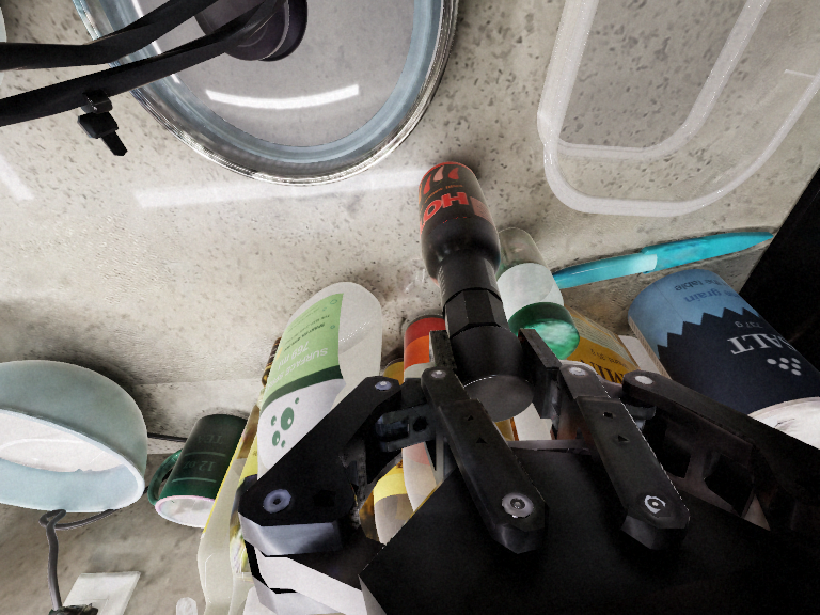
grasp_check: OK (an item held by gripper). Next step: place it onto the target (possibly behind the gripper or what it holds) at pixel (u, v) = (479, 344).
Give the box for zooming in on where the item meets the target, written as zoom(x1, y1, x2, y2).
zoom(420, 290, 570, 440)
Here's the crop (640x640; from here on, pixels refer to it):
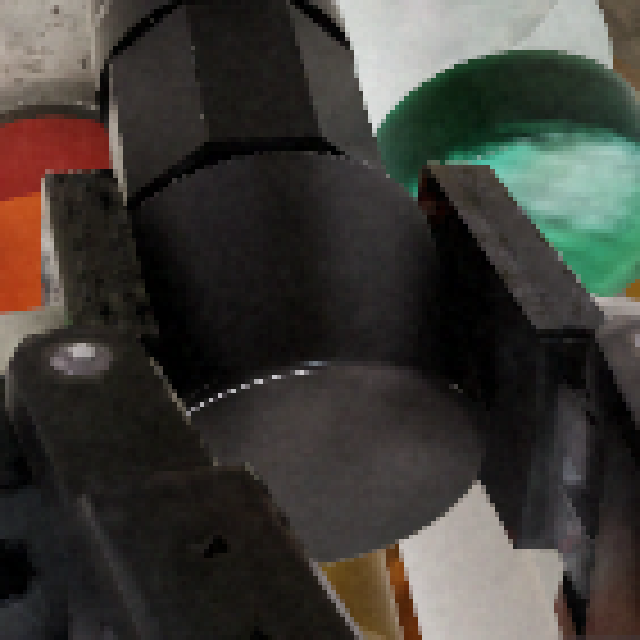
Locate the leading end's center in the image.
x=263, y=267
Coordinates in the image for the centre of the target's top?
x=254, y=231
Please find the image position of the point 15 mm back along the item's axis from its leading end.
x=288, y=383
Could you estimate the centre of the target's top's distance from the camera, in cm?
17.2 cm
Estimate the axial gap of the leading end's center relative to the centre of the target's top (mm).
4
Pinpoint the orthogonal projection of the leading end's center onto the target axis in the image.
x=259, y=256
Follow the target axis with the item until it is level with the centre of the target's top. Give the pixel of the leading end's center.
x=258, y=242
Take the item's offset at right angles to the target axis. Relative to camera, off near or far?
Far
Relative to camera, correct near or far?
Near
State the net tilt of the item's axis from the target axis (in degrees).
0.8
